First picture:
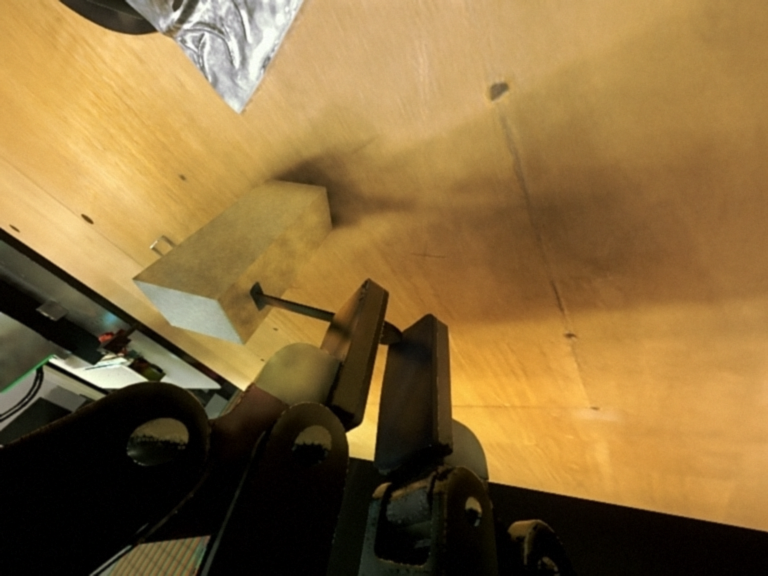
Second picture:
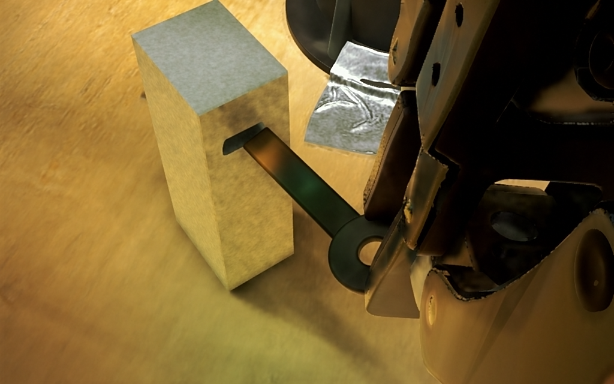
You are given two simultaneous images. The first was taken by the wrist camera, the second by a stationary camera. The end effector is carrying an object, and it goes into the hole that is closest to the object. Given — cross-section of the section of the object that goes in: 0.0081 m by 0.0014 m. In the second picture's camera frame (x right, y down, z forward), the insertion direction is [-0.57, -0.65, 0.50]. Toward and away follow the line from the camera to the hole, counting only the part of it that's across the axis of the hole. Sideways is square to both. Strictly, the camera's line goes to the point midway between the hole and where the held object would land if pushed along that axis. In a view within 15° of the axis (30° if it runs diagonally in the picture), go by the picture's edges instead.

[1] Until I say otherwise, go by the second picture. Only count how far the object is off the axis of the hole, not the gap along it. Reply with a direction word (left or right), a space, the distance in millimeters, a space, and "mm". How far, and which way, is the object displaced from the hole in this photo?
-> right 2 mm
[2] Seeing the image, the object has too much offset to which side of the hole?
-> The right
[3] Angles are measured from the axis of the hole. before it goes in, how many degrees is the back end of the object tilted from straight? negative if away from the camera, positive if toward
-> +3°
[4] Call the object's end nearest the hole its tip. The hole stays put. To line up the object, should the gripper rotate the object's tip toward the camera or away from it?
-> Rotate the tip 3° toward the camera.
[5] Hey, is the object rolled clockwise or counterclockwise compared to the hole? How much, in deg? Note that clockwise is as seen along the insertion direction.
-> counterclockwise, 15 deg
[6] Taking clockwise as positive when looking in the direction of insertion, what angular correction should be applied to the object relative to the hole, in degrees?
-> 15°
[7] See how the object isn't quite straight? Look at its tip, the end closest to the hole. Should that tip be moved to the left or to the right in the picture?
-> Right
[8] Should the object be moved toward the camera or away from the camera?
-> away from the camera
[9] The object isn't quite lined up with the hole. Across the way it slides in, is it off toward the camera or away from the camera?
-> toward
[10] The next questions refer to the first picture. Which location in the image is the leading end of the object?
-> [259, 298]
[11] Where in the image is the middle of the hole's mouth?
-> [258, 297]
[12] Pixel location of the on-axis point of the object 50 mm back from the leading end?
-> [387, 334]
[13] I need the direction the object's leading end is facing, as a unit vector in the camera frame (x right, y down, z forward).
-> [-0.93, -0.22, 0.28]
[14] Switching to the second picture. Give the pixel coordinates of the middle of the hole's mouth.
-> [243, 138]
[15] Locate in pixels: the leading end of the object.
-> [254, 135]
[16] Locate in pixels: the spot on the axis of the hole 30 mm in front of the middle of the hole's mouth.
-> [314, 219]
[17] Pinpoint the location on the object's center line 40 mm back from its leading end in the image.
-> [358, 236]
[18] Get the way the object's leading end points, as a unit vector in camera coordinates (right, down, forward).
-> [-0.60, -0.58, 0.55]
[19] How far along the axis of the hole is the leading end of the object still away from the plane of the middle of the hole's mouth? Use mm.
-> 2 mm
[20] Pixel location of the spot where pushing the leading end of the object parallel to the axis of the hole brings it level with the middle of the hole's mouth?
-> [249, 130]
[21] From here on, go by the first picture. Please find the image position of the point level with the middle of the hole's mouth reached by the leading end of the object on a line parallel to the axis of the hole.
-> [254, 296]
